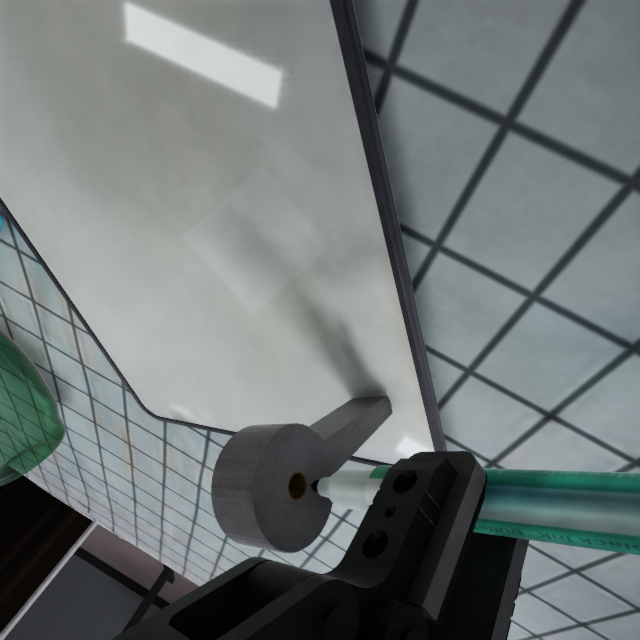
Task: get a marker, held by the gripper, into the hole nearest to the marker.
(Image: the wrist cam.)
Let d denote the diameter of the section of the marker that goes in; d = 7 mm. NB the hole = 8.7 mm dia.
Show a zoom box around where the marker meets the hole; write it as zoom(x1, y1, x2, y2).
zoom(250, 410, 370, 530)
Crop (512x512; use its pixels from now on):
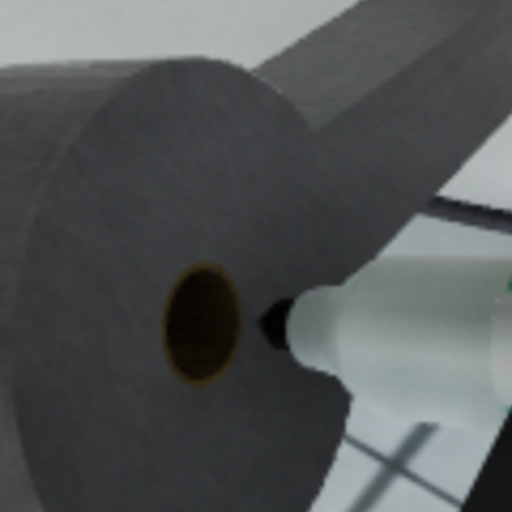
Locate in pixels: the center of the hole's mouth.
x=202, y=324
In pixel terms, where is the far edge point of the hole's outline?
x=237, y=326
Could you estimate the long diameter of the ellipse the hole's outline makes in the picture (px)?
111 px
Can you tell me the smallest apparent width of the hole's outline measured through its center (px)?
71 px
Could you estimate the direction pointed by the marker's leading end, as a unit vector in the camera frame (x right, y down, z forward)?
[-0.63, 0.21, 0.75]
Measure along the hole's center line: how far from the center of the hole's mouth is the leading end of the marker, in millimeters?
1.8 mm
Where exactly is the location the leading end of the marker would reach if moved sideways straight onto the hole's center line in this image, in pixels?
x=219, y=325
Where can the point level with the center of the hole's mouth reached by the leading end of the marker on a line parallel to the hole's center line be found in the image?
x=247, y=322
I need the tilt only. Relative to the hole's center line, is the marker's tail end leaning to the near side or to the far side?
near side
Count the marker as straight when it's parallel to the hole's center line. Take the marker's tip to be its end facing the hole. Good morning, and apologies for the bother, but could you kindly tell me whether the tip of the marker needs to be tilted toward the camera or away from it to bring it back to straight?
Toward
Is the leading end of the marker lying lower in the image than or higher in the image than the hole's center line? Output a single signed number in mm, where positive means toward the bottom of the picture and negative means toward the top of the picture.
-0.4
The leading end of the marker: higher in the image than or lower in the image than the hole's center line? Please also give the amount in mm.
higher, 0.4 mm
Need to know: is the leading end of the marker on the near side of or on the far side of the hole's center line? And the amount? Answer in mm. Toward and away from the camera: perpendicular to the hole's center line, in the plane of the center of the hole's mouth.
far side, 5.5 mm
